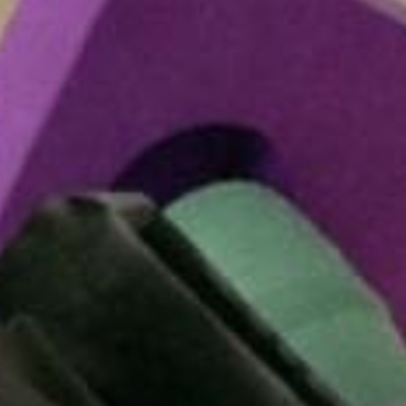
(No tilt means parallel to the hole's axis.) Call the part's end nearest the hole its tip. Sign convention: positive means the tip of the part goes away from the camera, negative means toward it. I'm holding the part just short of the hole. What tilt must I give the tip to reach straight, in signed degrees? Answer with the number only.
8
